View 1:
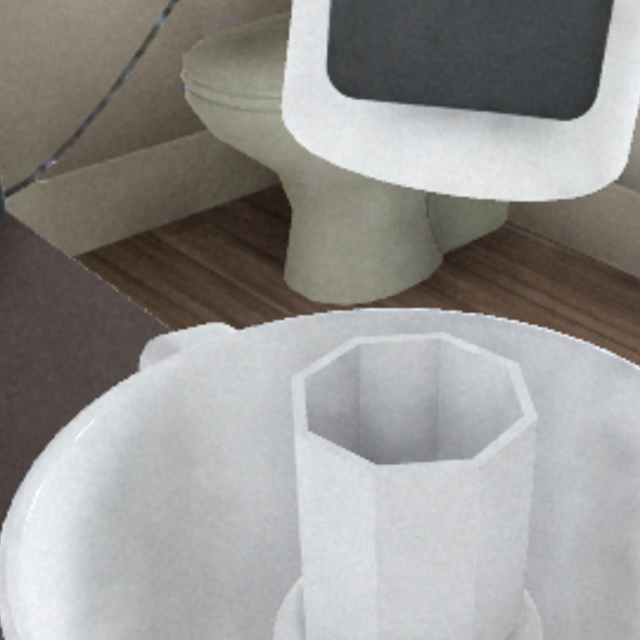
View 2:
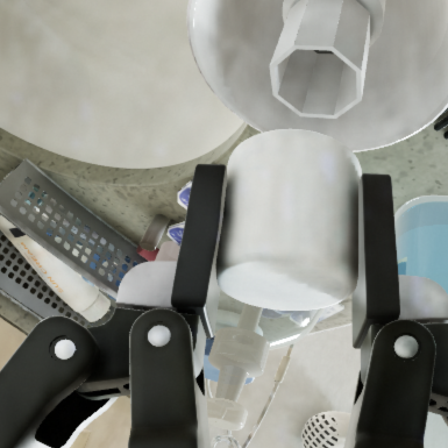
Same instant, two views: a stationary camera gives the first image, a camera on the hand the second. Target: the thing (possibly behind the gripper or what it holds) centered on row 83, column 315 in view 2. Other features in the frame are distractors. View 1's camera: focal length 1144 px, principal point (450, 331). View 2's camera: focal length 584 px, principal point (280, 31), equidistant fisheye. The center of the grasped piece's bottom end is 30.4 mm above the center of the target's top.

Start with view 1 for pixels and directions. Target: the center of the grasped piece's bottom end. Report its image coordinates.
(452, 149)
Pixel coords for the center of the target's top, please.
(411, 396)
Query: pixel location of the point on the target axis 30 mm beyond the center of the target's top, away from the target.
(413, 150)
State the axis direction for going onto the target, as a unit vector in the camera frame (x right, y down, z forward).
[-0.03, 0.85, 0.52]
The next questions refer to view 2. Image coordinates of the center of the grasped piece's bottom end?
(294, 166)
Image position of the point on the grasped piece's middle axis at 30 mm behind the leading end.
(286, 271)
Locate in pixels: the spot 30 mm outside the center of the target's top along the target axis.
(297, 155)
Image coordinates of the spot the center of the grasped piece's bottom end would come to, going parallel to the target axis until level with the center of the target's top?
(313, 93)
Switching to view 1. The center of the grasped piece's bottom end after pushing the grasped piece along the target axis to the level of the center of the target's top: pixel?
(445, 399)
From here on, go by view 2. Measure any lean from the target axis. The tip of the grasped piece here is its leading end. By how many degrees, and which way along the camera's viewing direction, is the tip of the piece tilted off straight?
6° toward the camera
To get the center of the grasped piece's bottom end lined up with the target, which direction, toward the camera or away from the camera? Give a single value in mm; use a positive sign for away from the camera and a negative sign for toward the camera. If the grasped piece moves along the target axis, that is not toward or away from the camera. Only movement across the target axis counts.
-3.9
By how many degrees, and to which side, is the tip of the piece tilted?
8° to the left
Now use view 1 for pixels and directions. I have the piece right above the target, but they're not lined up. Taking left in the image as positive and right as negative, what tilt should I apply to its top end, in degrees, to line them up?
7°
